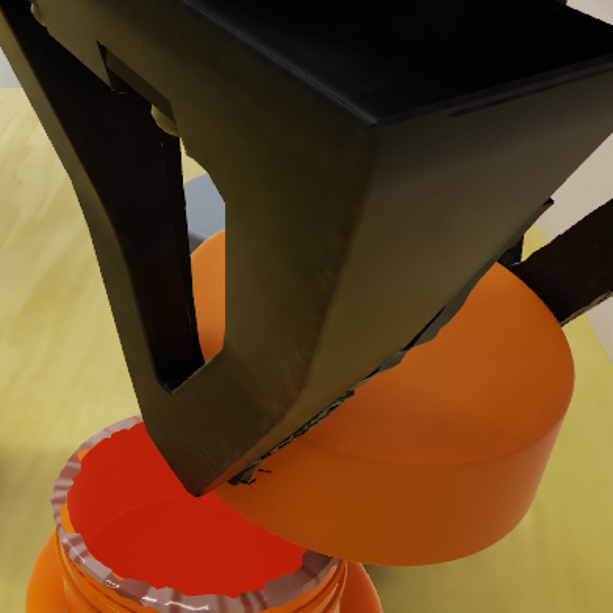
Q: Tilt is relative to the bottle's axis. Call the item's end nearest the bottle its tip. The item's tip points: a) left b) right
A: a
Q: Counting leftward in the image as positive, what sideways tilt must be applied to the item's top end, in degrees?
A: 6°
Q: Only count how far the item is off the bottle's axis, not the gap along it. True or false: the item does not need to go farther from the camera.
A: True
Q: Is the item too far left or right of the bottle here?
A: right
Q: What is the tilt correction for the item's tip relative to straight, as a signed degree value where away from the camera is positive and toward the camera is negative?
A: -9°
